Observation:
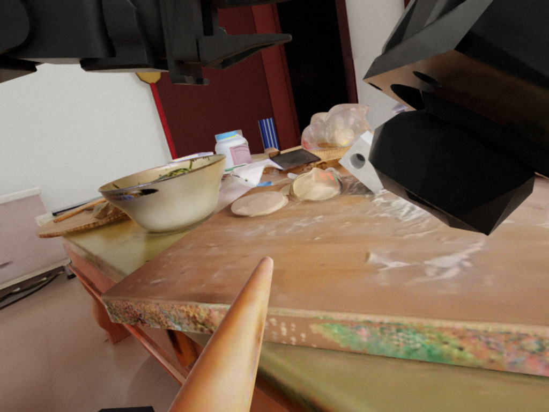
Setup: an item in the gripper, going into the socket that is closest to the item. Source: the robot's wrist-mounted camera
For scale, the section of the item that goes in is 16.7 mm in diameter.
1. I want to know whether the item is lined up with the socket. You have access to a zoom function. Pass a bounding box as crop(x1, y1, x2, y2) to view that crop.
crop(120, 70, 440, 390)
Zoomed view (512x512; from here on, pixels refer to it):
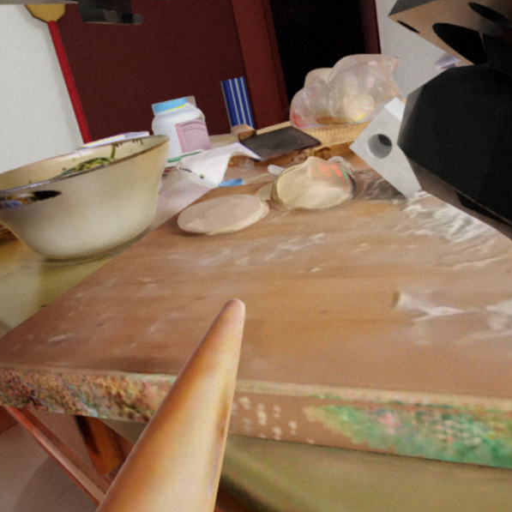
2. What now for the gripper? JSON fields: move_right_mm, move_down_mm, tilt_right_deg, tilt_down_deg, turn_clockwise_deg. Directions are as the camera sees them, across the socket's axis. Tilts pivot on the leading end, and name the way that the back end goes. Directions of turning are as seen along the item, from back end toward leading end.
{"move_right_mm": -0.1, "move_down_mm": -0.3, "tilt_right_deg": -12, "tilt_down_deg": -9, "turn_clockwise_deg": 0}
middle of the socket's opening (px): [379, 146]
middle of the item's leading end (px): [236, 302]
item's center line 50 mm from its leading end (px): [177, 461]
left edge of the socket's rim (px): [366, 145]
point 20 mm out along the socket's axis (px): [372, 153]
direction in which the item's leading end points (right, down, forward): [0.24, -0.52, 0.82]
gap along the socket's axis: 213.3 mm
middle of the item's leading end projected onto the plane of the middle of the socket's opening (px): [379, 146]
